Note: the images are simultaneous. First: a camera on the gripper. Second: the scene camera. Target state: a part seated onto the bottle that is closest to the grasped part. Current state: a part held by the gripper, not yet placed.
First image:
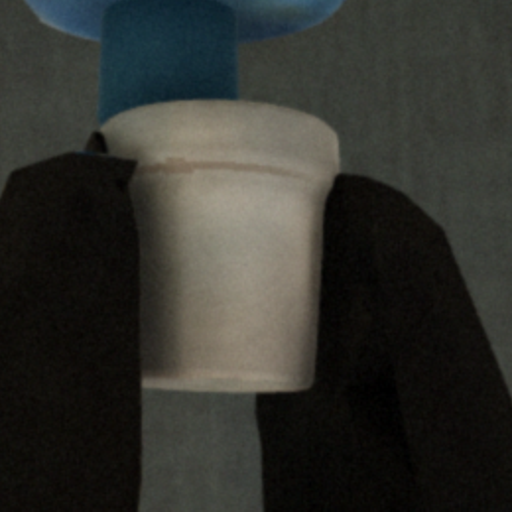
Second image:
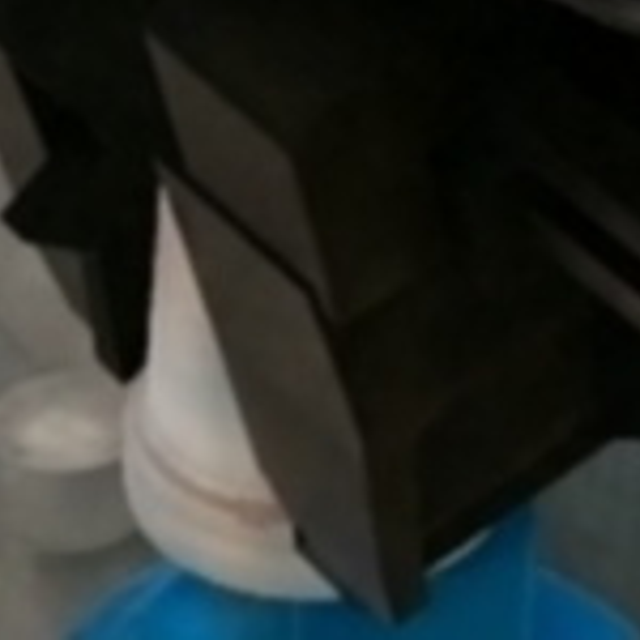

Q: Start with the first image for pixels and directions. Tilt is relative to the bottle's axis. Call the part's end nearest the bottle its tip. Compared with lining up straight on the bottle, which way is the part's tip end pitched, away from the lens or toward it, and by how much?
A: Away from the lens, 4°
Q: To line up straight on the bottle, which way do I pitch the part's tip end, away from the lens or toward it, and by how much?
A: Toward the lens, 4°
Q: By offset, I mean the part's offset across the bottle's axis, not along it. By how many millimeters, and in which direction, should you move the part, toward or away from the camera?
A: 2.8 mm away from the camera
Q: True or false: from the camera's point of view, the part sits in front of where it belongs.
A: True
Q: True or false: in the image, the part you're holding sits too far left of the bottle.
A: False
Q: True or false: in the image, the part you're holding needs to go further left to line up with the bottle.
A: True
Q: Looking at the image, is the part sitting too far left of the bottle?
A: No
